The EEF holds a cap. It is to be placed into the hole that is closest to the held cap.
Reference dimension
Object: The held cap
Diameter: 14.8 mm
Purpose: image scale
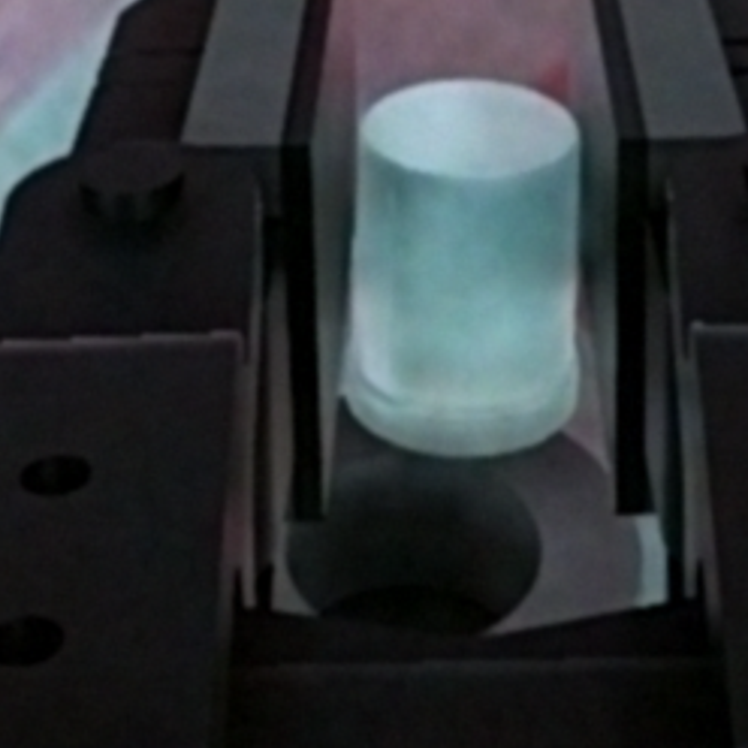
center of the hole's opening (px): (413,545)
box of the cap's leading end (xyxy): [345, 330, 576, 458]
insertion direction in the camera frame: [-0.05, 0.89, 0.44]
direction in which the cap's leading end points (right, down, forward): [-0.03, 0.95, 0.30]
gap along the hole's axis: 4 mm
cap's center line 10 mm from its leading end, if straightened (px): (467,267)
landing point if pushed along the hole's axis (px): (458,438)
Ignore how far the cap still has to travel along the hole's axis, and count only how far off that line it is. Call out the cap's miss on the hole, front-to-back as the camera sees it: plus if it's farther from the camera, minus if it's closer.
+10 mm
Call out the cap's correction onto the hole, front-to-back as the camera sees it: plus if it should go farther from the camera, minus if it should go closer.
-10 mm
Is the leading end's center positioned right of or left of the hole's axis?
right
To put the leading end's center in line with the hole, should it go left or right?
left
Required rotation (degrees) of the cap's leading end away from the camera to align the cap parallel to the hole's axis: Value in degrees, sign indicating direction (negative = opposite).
9.1
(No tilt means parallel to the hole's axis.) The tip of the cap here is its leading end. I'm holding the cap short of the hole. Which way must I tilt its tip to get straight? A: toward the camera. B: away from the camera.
B
